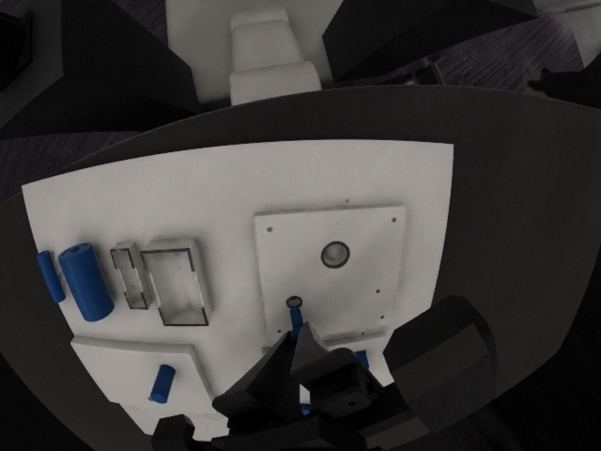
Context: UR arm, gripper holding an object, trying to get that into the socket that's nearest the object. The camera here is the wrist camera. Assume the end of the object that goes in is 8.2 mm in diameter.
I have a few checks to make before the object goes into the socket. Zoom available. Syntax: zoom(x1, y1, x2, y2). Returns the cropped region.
zoom(240, 260, 340, 360)
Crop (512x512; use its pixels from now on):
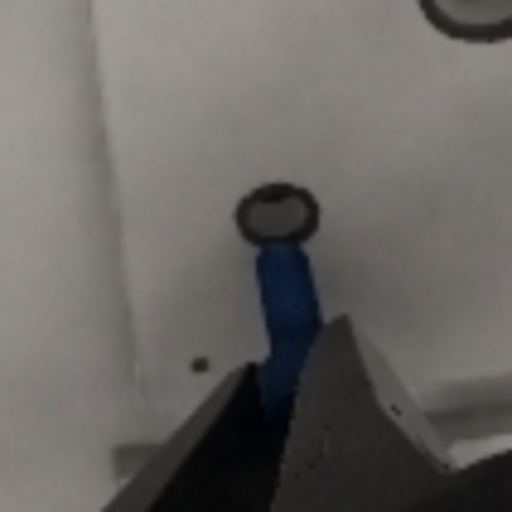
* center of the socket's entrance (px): (278, 217)
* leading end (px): (281, 259)
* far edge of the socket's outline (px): (282, 240)
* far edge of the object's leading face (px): (284, 276)
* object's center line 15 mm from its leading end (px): (297, 336)
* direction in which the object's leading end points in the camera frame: [-0.17, -0.50, 0.85]
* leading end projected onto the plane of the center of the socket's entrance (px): (278, 245)
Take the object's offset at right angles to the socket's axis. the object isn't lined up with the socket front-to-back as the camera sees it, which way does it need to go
forward, toward the camera
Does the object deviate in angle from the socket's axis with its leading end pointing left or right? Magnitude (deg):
1 degree left
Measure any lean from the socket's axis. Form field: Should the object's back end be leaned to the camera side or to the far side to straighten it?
The back end should be leaned 12° to the camera side.
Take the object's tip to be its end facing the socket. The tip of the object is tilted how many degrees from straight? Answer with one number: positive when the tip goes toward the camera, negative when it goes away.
+12°
